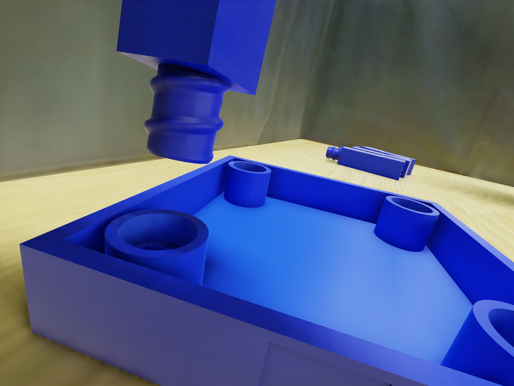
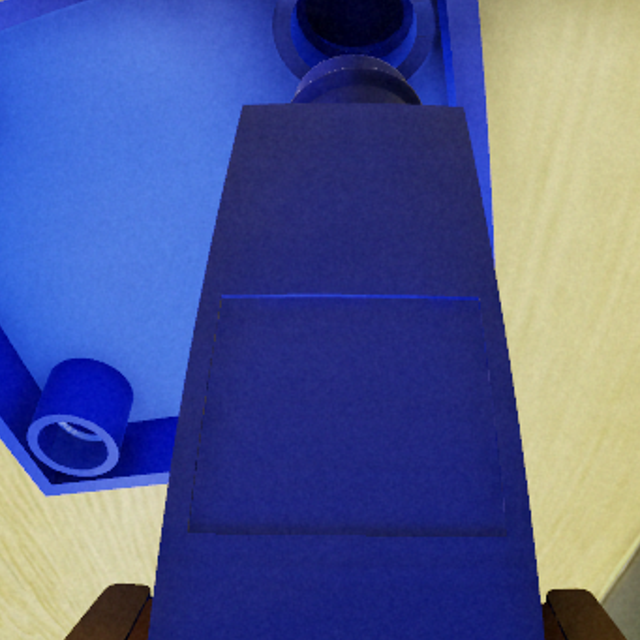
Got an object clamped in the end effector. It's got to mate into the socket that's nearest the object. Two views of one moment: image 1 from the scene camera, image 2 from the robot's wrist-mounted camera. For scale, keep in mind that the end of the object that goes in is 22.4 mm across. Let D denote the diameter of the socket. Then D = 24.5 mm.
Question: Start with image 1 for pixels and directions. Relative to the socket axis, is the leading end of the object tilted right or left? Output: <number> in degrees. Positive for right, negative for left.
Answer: -5
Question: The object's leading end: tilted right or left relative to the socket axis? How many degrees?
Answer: 5° left
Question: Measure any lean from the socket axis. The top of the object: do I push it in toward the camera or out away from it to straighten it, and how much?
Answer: In toward the camera, 6 degrees
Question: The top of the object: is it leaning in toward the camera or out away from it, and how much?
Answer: Out away from the camera, 6 degrees
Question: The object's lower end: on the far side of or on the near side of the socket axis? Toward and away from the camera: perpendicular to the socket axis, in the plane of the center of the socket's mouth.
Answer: far side
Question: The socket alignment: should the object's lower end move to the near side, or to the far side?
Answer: near side
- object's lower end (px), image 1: (180, 156)
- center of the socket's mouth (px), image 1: (160, 229)
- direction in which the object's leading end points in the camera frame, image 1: [-0.23, 0.95, 0.20]
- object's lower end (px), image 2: (352, 103)
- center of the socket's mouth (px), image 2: (353, 27)
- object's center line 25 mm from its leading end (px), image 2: (351, 188)
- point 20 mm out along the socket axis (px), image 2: (353, 59)
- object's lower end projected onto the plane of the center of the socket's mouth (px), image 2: (353, 59)
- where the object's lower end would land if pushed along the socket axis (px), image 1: (174, 222)
